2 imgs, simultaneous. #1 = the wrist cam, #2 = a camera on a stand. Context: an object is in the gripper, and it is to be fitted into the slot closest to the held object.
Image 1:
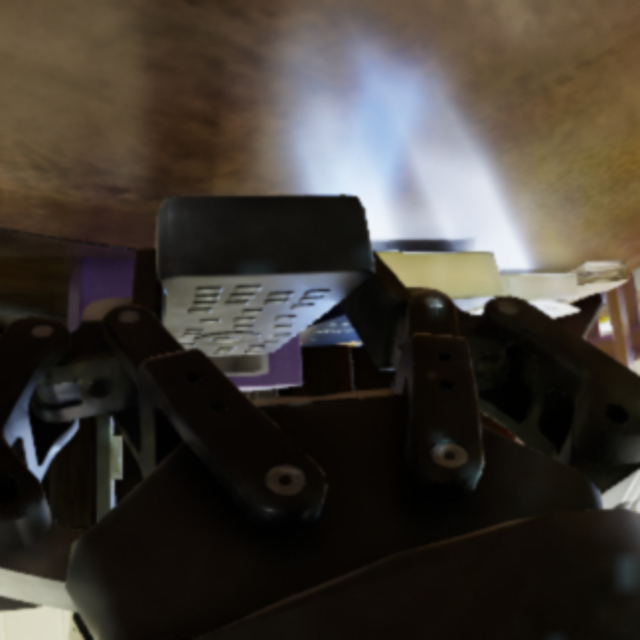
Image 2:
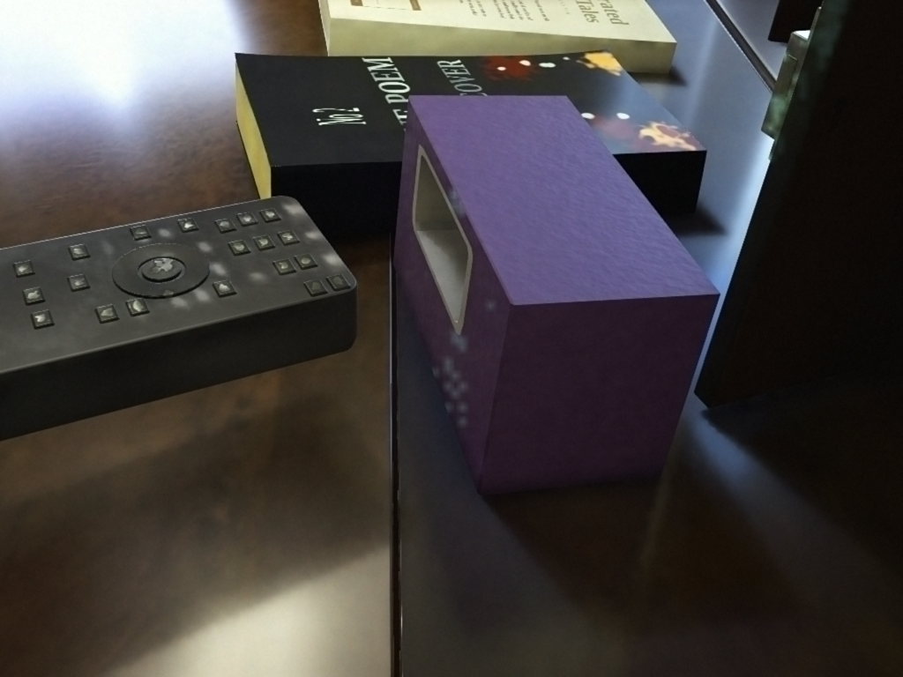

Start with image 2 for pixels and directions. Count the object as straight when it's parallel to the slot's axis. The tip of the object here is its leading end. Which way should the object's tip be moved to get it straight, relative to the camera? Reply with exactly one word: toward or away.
toward
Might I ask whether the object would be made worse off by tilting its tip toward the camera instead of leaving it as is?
No
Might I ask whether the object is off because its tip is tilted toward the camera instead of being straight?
No
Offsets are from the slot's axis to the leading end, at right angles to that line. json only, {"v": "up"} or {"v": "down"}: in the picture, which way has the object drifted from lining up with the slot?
{"v": "down"}
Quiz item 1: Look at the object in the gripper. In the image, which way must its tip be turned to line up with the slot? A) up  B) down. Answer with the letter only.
B
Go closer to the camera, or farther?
Farther.
